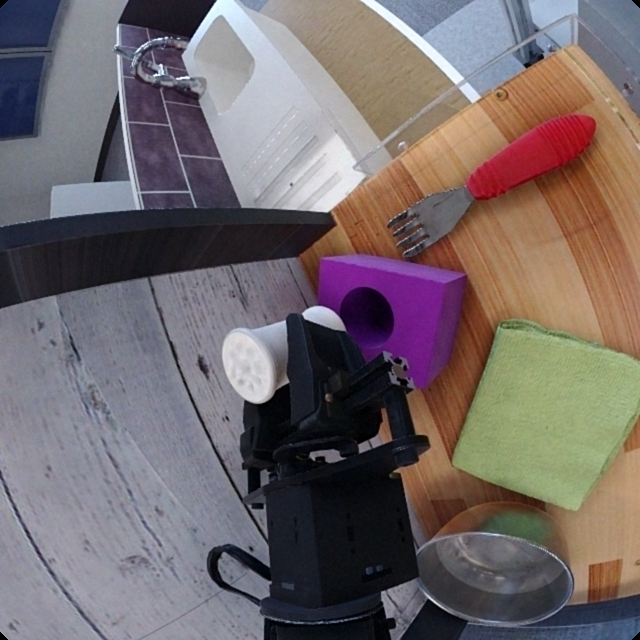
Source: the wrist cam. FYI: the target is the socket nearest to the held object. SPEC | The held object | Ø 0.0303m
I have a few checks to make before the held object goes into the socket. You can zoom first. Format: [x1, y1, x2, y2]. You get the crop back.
[220, 220, 470, 470]
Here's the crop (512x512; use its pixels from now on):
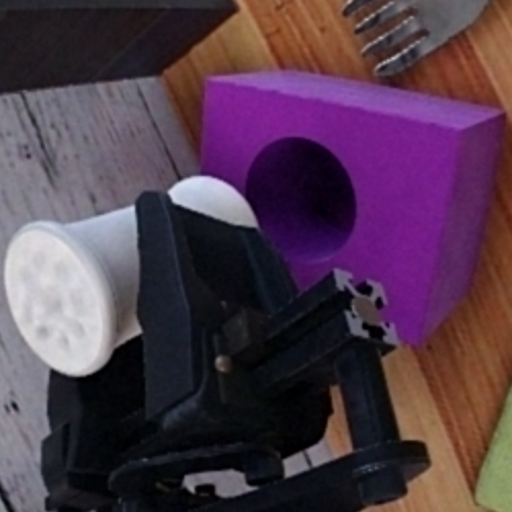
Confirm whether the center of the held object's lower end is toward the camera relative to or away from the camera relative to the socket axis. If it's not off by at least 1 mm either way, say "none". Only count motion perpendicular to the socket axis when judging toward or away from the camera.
Away
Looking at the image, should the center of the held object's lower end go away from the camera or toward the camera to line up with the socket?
Toward
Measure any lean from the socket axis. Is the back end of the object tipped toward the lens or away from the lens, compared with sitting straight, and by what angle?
Toward the lens, 4°
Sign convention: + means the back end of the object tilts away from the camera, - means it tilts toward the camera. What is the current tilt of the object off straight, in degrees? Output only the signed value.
-4
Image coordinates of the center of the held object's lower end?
(210, 236)
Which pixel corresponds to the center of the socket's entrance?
(297, 201)
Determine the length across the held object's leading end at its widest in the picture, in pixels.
124 px
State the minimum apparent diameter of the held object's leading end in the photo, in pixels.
96 px
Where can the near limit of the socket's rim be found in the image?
(350, 180)
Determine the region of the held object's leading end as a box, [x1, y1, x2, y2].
[163, 175, 264, 296]
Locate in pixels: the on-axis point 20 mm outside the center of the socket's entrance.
(251, 220)
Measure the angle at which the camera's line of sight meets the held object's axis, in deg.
39°
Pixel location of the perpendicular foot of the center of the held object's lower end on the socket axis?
(252, 219)
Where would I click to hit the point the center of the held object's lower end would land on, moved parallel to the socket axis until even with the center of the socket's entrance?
(257, 218)
